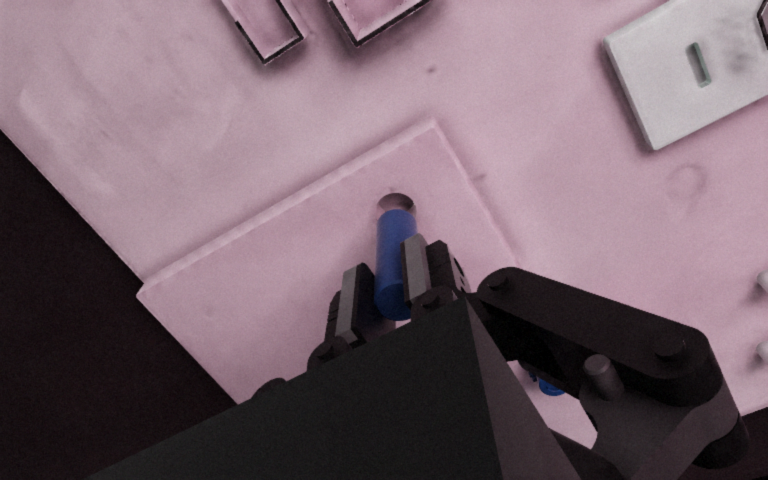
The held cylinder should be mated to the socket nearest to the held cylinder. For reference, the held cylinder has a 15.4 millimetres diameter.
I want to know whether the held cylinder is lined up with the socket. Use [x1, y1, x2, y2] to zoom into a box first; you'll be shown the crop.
[280, 130, 470, 320]
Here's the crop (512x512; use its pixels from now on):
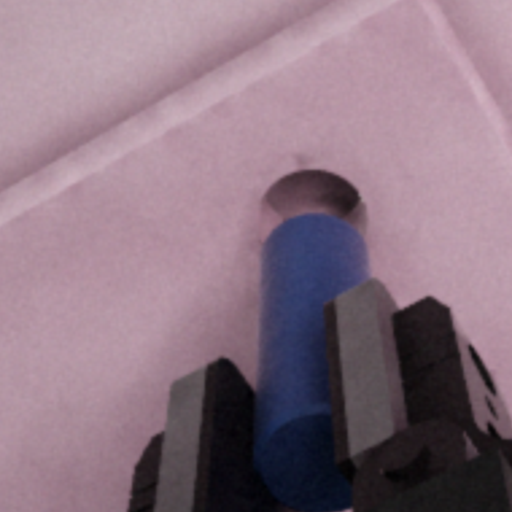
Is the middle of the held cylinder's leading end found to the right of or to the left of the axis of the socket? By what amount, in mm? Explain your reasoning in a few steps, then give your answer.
Leading end at [314, 260], socket at [312, 220]
Gap along the axis ≈ 16.2 mm
Pushed straight in, it lands at [315, 209]
Its miss has a component of 2.6 px to the right
Scale that way ≈ 6.78 px/mm
Offset = 2.6 / 6.78 = 0.4 mm
So: 0.4 mm right
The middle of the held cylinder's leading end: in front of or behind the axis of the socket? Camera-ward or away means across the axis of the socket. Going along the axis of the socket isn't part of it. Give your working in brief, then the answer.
Leading end at [314, 260], socket at [312, 220]
Gap along the axis ≈ 16.2 mm
Pushed straight in, it lands at [315, 209]
Its miss has a component of 11.2 px toward the viewer
Scale that way ≈ 6.11 px/mm
Offset = 11.2 / 6.11 = 1.8 mm
So: In front
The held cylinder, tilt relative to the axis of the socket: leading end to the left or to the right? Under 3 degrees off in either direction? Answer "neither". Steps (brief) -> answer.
Leading end at [314, 260]
30 mm back along its center line: [318, 375]
If it were straight, that would be at [312, 372]
The difference has a component of 5.5 px to the right
At about 8.13 px/mm, that's 5.5 / 8.13 = 0.7 mm
Its tail end leans asin(0.7 / 30) = 1° that way, so its leading end points to the left
So: neither
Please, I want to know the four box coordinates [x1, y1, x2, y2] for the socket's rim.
[258, 170, 366, 268]
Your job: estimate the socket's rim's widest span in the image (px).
109
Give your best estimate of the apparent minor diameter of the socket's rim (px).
98
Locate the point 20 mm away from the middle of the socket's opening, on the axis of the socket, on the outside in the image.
[311, 284]
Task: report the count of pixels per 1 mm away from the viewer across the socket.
6.1
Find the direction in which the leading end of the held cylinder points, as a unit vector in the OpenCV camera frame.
[0.00, -0.49, 0.87]
